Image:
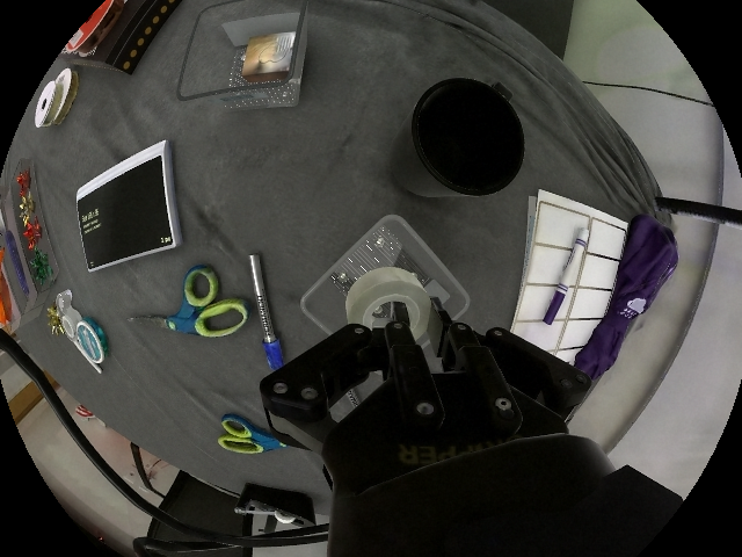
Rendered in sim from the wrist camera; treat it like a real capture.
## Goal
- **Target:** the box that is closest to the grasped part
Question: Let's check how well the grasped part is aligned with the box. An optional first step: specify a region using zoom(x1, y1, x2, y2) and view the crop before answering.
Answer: zoom(210, 140, 510, 440)
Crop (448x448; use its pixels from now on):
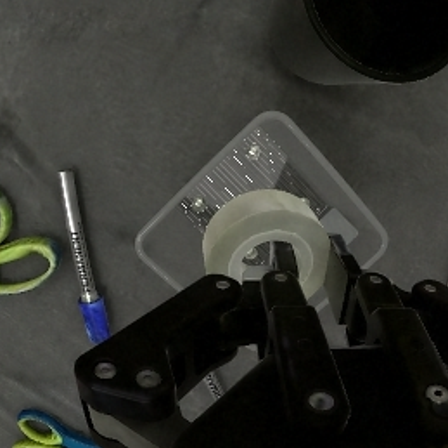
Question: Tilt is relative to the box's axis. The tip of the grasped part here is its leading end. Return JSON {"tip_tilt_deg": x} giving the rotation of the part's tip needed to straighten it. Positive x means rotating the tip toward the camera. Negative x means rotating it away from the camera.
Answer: {"tip_tilt_deg": -11}
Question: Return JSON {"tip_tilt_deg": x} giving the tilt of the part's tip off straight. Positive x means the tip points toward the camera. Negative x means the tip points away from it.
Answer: {"tip_tilt_deg": 11}
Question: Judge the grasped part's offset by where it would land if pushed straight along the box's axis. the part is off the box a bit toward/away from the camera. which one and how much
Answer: toward, 11 mm
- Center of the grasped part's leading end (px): (264,242)
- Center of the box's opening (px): (267,246)
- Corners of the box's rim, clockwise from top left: (134,246), (273,110), (388,243), (261,352)
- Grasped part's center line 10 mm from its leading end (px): (269,254)
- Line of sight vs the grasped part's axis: 34°
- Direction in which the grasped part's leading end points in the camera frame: [-0.14, -0.45, 0.88]
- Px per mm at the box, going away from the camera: 1.8
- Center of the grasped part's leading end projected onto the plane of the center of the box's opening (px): (259,227)
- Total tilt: 11°
